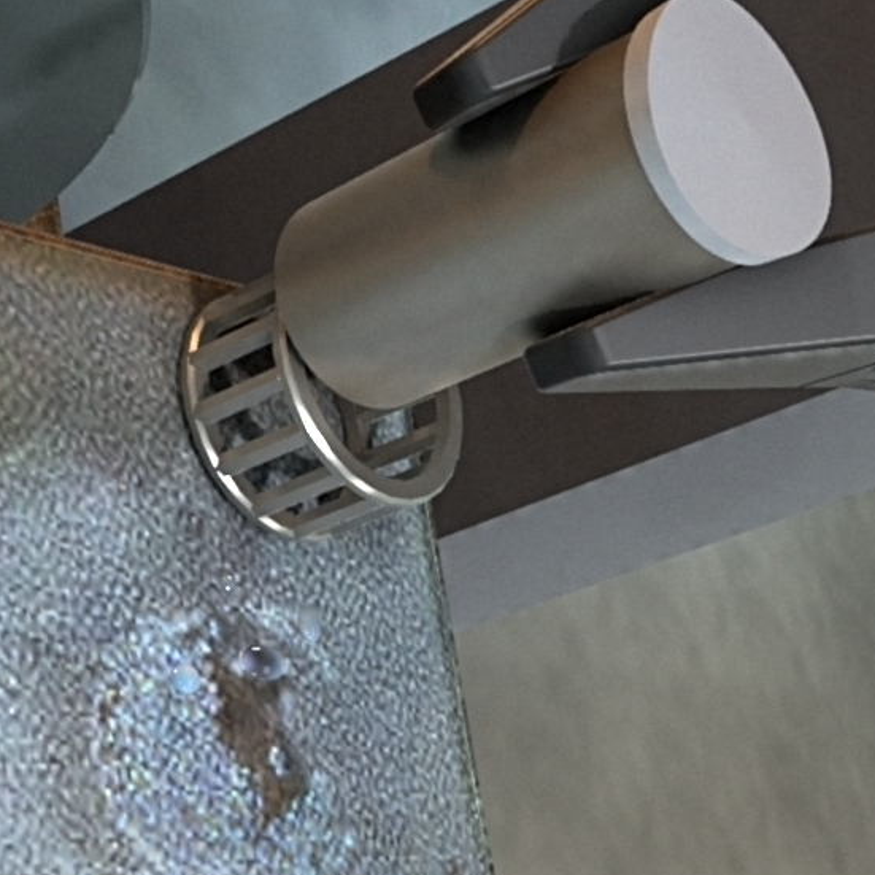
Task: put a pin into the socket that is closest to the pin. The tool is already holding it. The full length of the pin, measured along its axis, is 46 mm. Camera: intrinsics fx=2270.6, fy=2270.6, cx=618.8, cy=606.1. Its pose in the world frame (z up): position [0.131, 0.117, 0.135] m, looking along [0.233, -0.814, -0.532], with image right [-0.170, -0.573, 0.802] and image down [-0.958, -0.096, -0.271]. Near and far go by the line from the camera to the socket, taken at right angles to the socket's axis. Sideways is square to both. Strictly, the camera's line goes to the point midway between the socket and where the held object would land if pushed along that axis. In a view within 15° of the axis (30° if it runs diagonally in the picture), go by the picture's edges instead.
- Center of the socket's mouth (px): (377, 374)
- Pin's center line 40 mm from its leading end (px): (688, 148)
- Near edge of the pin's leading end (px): (284, 336)
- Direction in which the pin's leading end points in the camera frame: [-0.73, 0.22, 0.65]
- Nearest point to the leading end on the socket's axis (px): (393, 367)
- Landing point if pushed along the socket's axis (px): (340, 312)
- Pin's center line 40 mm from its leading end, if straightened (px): (723, 135)
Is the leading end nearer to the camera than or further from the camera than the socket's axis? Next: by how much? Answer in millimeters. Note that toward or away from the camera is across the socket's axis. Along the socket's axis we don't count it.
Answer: Nearer, 1.1 mm
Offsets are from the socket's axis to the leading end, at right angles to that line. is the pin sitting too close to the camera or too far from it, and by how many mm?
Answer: too close to the camera, 1.1 mm
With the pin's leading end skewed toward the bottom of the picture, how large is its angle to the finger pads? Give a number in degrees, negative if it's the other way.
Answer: 0.2
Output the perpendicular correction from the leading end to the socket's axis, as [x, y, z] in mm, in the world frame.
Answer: [-5.3, -3.9, 0.0]
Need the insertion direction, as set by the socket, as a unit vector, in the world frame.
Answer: [0.00, 0.00, -1.00]
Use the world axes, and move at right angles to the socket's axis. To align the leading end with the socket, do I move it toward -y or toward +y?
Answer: -y
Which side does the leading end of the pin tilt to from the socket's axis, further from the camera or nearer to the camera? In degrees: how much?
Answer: Further, 8.5°
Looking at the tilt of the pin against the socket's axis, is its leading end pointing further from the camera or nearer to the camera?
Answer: Further
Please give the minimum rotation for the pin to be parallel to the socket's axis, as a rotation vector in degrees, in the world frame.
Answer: [8, 4, 0]
